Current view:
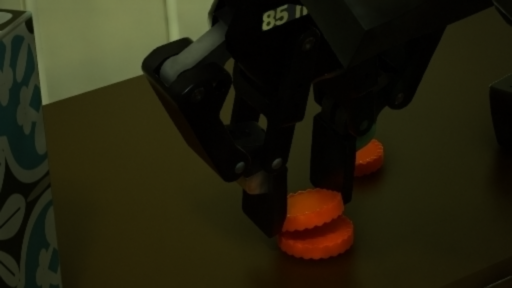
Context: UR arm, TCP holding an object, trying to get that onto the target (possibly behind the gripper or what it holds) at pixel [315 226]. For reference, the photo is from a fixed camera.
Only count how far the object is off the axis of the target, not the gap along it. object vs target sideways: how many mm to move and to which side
3 mm, right
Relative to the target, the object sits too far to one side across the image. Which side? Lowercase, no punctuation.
left
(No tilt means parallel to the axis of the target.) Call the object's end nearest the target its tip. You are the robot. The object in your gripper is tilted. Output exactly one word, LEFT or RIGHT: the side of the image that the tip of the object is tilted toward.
RIGHT
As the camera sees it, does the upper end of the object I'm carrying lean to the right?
No
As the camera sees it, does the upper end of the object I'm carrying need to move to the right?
Yes
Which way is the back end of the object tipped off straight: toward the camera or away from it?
The back end is tipped away from the camera.
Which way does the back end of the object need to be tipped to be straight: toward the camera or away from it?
The back end needs to be tipped toward the camera.
